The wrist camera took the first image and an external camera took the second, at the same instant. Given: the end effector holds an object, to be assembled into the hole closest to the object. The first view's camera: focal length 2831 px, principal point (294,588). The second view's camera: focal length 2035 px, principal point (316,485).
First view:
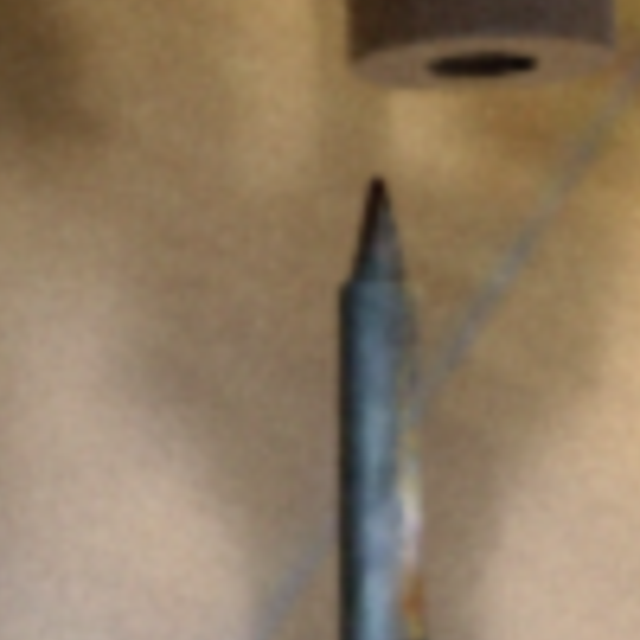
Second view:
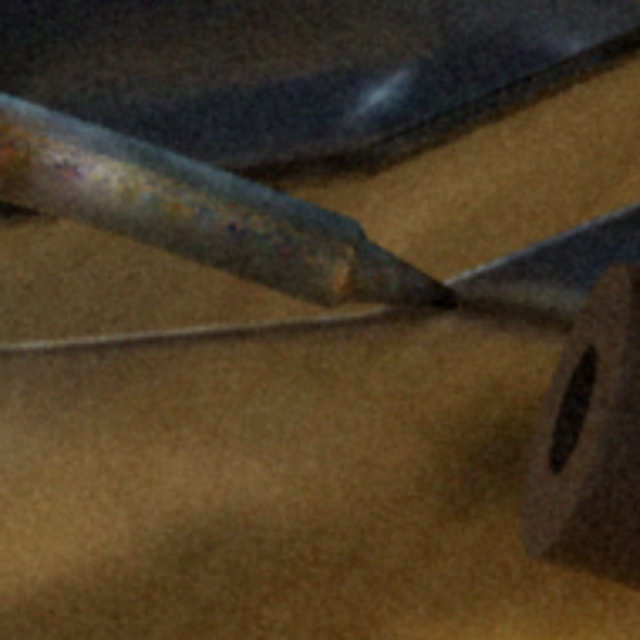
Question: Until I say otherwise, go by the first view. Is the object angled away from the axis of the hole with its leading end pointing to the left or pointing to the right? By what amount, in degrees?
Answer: 0°
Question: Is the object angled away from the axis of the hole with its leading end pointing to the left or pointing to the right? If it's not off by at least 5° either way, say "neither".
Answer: neither
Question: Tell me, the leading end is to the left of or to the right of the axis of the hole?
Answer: left
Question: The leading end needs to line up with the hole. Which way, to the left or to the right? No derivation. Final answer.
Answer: right
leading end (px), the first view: (376,176)
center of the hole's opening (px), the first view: (482,65)
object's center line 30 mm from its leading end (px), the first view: (391,548)
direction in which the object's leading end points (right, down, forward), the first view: [-0.04, -1.00, 0.03]
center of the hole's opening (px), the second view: (573,410)
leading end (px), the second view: (462,303)
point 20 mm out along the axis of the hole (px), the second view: (297,328)
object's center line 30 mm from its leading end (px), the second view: (60,181)
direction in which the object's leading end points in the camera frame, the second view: [0.95, 0.28, 0.11]
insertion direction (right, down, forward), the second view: [0.96, 0.28, 0.10]
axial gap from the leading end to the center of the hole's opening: 9 mm
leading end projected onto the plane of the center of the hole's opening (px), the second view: (573,337)
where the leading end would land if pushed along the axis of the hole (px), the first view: (372,70)
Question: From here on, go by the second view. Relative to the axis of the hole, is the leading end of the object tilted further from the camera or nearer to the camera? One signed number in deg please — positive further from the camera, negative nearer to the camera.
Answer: 0
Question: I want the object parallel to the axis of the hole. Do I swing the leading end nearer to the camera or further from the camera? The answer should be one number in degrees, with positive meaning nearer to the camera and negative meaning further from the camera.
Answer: 0
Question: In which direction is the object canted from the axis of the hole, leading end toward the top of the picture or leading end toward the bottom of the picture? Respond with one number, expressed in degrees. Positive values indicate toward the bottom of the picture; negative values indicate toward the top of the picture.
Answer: 0
